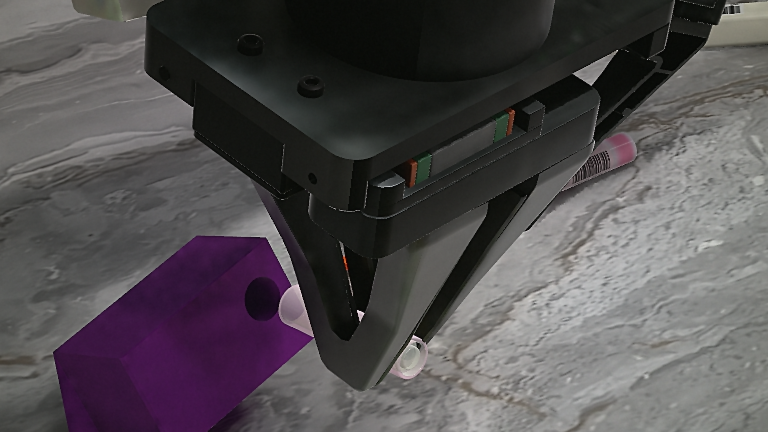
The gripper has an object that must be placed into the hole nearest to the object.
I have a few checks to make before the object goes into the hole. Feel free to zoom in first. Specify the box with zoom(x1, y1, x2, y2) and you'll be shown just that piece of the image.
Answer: zoom(220, 260, 320, 360)
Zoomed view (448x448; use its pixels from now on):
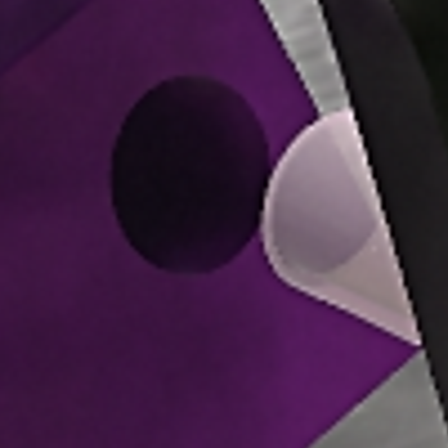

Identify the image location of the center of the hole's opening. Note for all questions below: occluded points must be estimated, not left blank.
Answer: [190, 175]

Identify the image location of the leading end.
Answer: [330, 198]

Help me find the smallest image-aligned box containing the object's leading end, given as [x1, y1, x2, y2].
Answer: [261, 108, 399, 287]

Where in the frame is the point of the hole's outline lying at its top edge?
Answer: [197, 74]

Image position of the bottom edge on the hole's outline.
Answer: [184, 275]

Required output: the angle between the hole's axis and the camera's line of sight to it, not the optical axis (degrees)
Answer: 37°

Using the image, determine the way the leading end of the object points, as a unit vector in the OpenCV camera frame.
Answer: [-0.70, -0.29, 0.65]

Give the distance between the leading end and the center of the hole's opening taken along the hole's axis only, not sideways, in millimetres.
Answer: 8.5 mm

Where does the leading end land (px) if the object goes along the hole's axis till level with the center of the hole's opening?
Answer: [236, 192]

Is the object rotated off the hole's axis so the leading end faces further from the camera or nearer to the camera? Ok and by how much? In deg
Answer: Nearer, 9°

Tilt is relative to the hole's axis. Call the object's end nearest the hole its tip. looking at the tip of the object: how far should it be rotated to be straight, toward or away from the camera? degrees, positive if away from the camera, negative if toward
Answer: +9°

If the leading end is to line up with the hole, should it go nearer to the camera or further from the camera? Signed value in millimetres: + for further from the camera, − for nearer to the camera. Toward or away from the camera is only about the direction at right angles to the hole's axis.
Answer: -3.2

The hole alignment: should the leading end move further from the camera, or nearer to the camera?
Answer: Nearer

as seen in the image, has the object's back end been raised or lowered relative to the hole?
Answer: it's been lowered.

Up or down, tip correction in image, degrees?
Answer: Down 16°
